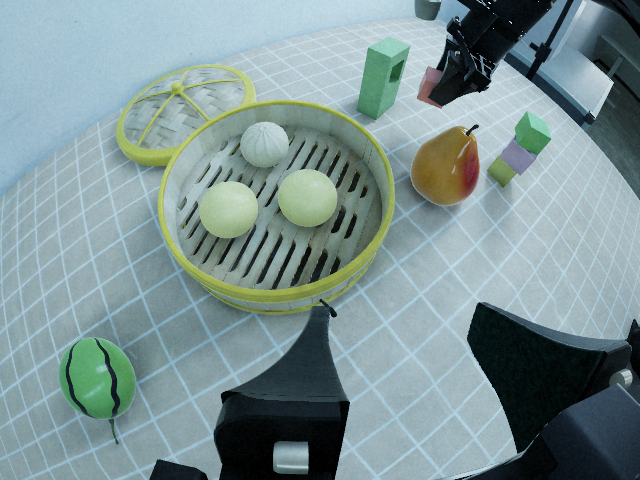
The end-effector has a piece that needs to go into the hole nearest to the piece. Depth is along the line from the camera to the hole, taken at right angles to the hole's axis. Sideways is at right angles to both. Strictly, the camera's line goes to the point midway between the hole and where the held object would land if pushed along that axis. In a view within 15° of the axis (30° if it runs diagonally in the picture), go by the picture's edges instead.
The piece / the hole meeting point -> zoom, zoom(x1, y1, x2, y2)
zoom(350, 10, 450, 110)
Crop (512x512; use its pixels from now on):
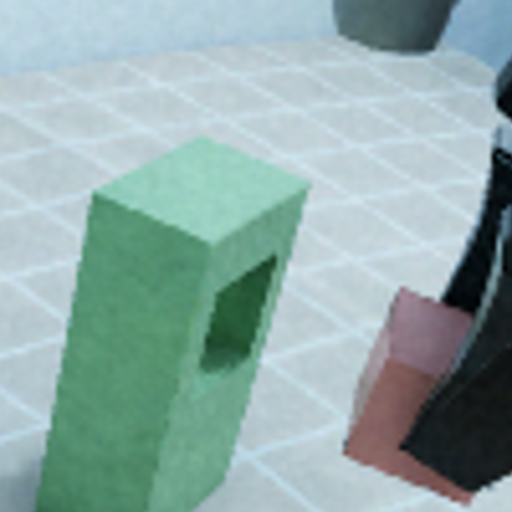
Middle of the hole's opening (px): [234, 326]
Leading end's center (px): [370, 369]
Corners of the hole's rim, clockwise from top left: [217, 292], [279, 250], [249, 358], [188, 406]
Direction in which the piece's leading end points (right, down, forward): [-0.94, -0.34, 0.04]
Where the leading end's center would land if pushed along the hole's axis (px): [237, 303]

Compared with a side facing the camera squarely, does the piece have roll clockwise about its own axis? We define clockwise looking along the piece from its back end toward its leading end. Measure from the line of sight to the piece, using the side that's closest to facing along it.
No

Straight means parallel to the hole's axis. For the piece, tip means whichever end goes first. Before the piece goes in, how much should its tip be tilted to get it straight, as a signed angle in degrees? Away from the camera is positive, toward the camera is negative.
+18°

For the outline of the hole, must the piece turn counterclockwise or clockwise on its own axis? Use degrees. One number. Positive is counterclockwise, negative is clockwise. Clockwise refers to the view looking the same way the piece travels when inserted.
-4

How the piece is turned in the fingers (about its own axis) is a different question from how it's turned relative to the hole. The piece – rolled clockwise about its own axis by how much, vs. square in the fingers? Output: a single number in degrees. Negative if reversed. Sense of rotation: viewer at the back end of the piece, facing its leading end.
-3

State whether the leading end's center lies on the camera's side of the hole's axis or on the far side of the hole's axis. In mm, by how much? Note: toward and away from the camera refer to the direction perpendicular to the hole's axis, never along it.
Unclear from this view: somewhere between 11.0 mm to the camera's side and 7.0 mm to the far side. A closer look or another angle would help.
